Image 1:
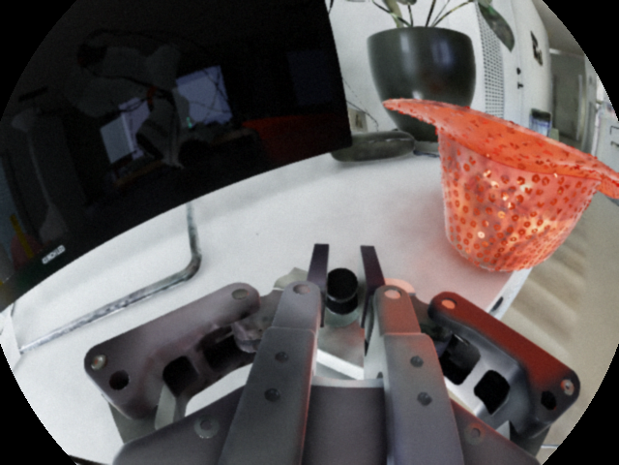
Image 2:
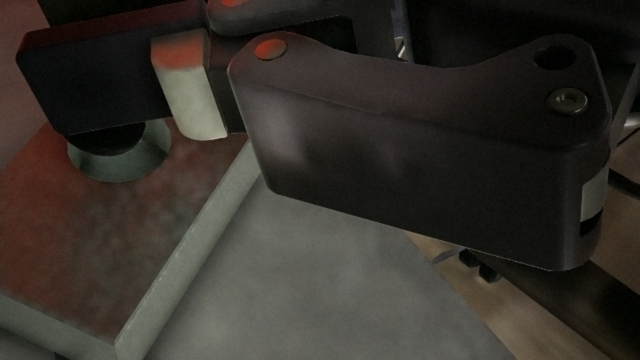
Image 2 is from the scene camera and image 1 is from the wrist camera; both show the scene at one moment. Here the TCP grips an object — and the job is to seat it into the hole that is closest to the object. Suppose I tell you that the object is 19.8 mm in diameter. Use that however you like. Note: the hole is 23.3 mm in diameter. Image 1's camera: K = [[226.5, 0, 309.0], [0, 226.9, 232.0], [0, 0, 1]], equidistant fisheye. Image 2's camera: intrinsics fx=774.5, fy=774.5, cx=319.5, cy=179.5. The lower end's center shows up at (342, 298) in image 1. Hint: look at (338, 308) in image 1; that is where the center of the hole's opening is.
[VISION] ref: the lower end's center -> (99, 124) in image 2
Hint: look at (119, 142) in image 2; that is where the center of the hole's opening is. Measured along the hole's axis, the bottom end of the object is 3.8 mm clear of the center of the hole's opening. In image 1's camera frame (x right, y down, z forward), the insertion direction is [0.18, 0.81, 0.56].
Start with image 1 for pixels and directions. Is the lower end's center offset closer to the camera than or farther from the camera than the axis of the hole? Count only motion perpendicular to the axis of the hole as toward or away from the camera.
farther
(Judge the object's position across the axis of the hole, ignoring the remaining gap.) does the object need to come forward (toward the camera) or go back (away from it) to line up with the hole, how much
forward, 4 mm
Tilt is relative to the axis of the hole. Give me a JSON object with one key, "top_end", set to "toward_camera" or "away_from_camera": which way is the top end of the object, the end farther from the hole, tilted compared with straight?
{"top_end": "toward_camera"}
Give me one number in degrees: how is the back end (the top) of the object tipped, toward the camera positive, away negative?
+18.8°
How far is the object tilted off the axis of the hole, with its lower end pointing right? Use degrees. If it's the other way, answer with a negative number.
-0.5
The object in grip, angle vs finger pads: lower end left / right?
right
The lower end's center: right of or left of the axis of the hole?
right
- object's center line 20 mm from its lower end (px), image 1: (340, 284)
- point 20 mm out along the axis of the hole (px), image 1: (335, 284)
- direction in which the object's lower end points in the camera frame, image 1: [0.15, 0.59, 0.79]
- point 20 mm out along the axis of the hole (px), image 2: (108, 81)
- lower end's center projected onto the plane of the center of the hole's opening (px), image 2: (102, 135)
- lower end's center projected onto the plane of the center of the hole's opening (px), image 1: (342, 302)
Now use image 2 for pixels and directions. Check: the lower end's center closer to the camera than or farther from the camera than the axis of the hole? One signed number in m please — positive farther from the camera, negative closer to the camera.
0.003
